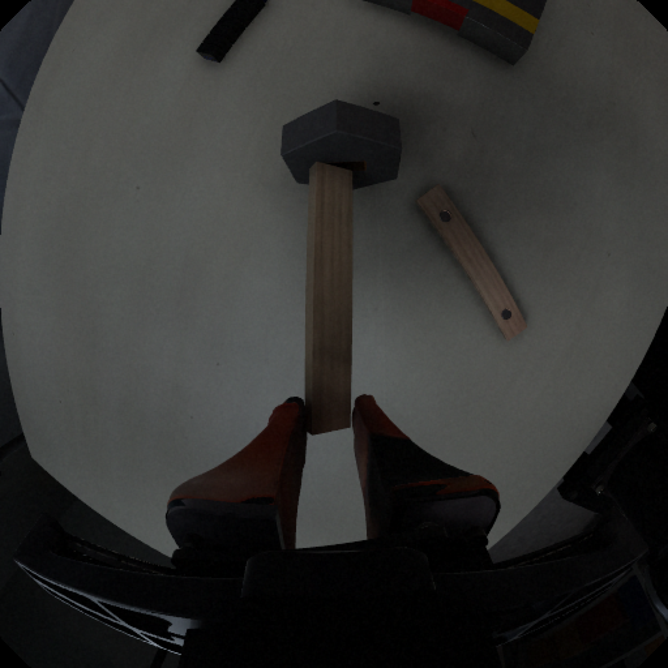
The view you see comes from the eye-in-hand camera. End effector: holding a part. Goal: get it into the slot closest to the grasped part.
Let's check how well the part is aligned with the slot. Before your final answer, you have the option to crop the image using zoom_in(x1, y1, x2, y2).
zoom_in(280, 140, 460, 320)
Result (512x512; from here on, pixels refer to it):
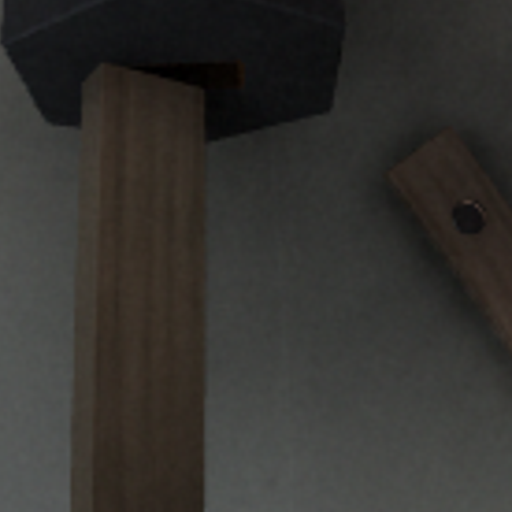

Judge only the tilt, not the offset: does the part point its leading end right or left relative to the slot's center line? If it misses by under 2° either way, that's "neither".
neither

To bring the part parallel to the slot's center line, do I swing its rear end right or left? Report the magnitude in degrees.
1° right
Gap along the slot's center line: 1 mm
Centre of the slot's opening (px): (179,76)

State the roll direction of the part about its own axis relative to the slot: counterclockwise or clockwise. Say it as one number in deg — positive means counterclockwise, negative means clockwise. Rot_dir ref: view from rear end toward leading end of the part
-35

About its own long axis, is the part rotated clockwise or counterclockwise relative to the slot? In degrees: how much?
35° clockwise
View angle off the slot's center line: 61°
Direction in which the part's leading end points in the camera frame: [0.01, -1.00, -0.01]
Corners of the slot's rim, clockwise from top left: (116,68), (238,62), (239,86), (124,91)
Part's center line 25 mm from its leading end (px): (142,235)

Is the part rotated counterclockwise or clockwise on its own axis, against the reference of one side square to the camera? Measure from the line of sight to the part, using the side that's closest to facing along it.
Clockwise
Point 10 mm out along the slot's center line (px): (180,134)
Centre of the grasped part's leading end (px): (144,84)
